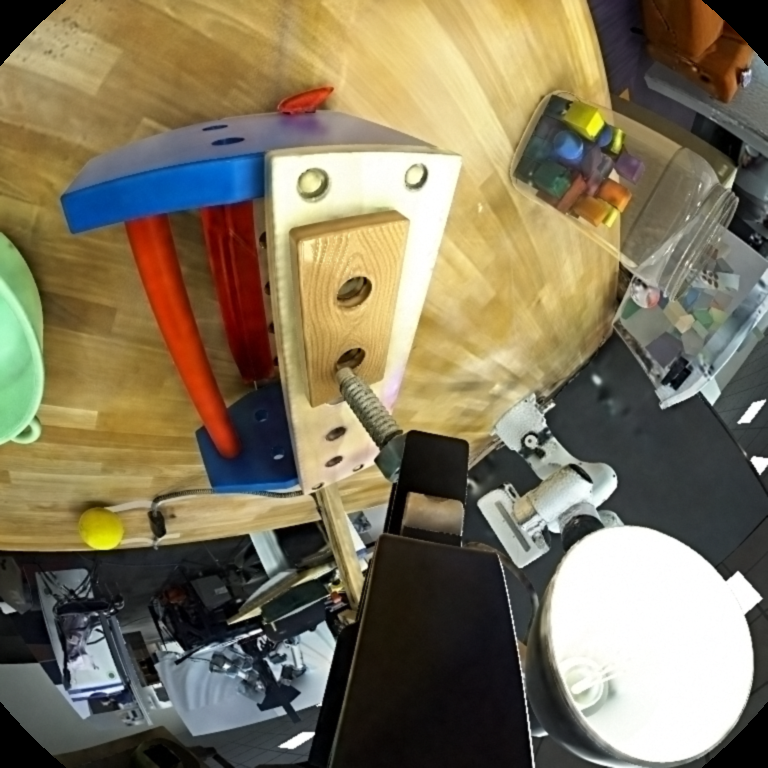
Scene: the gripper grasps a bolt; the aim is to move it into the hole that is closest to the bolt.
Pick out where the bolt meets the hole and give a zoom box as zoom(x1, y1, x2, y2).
zoom(280, 330, 420, 470)
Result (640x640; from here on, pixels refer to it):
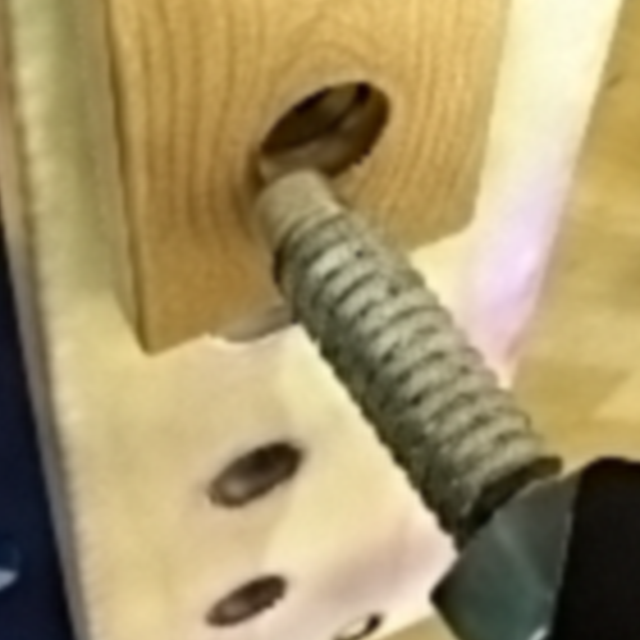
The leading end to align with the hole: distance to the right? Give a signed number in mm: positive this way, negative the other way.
6.0
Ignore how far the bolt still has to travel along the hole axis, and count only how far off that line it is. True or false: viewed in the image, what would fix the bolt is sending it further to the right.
True
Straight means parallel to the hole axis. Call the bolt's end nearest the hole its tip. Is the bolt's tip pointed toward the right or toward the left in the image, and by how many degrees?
Toward the left, 2°
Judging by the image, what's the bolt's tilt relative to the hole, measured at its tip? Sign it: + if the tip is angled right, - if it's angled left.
-2°
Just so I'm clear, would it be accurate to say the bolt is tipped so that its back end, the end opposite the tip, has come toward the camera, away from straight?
Yes
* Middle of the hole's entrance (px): [324, 138]
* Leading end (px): [287, 197]
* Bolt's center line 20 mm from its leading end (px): [396, 350]
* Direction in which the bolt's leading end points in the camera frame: [-0.53, -0.68, 0.50]
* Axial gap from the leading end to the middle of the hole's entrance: 2.9 mm
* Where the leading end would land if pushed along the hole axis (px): [273, 175]
